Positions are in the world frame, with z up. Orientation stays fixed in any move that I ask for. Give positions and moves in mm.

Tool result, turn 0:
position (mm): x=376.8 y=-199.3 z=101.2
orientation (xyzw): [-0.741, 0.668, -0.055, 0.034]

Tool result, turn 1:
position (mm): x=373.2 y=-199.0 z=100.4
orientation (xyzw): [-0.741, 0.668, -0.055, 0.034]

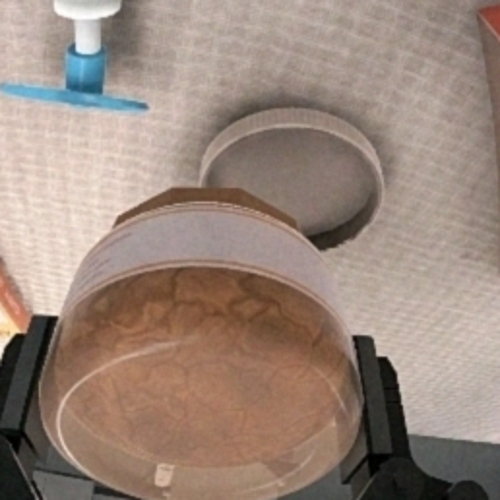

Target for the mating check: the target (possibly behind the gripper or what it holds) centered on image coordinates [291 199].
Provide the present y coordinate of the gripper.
-199.0 mm

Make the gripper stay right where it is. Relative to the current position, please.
x=0.0 y=0.0 z=0.0
